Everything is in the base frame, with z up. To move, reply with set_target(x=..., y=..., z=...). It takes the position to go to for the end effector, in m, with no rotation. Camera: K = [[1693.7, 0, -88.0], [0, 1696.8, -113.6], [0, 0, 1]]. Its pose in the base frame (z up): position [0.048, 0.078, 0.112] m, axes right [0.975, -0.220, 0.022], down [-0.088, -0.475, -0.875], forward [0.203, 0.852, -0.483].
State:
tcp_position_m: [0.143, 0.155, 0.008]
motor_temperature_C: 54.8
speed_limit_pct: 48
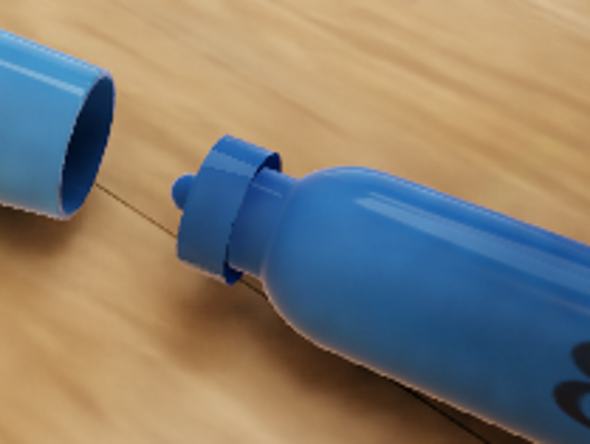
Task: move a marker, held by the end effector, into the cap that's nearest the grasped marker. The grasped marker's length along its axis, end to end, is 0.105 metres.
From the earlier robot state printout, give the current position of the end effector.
[0.143, 0.155, 0.008]
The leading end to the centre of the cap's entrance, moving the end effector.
set_target(x=0.137, y=0.163, z=0.008)
